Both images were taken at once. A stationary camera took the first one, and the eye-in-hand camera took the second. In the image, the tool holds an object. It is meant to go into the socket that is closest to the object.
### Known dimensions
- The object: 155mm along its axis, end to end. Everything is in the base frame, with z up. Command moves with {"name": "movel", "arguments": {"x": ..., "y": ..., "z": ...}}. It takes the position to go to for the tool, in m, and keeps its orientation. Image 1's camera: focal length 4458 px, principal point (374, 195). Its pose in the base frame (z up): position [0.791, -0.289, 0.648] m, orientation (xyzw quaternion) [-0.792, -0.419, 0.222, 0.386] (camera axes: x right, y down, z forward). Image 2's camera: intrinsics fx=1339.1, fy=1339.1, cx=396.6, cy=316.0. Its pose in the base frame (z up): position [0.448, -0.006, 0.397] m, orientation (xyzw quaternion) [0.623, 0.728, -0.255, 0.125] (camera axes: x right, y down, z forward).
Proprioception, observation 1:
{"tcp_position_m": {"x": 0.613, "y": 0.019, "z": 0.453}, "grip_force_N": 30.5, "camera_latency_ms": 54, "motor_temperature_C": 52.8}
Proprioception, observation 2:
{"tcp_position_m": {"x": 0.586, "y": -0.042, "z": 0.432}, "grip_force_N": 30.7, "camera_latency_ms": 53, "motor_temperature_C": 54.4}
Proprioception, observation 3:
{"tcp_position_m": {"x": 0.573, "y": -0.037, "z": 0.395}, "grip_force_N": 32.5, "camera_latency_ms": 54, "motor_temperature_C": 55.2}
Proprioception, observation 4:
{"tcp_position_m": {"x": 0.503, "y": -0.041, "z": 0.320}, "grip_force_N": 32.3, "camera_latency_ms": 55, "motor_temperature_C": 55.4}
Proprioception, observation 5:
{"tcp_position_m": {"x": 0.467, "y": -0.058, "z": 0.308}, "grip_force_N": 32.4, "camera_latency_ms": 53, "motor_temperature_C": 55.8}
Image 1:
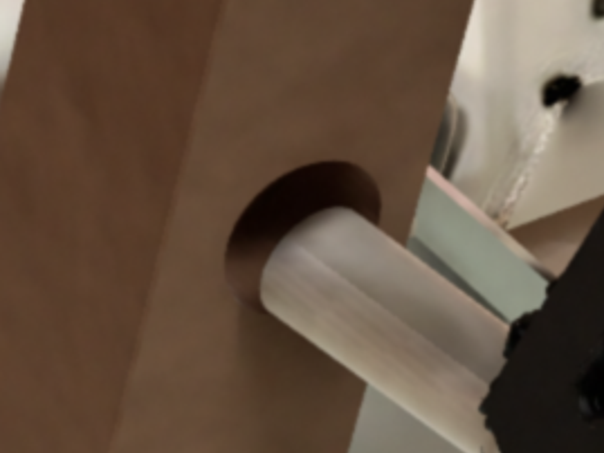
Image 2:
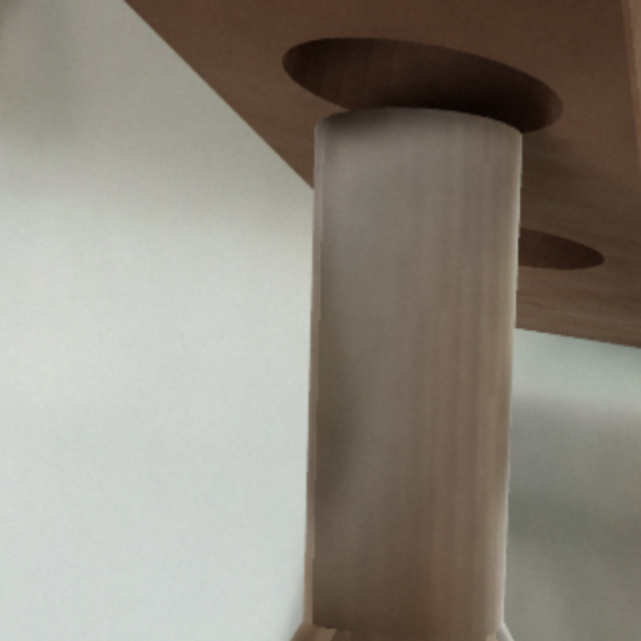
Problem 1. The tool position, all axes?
{"x": 0.467, "y": -0.058, "z": 0.308}

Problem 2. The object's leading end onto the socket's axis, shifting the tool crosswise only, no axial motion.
{"name": "movel", "arguments": {"x": 0.467, "y": -0.057, "z": 0.310}}

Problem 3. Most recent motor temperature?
55.8 C

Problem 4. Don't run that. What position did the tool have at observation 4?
{"x": 0.503, "y": -0.041, "z": 0.320}
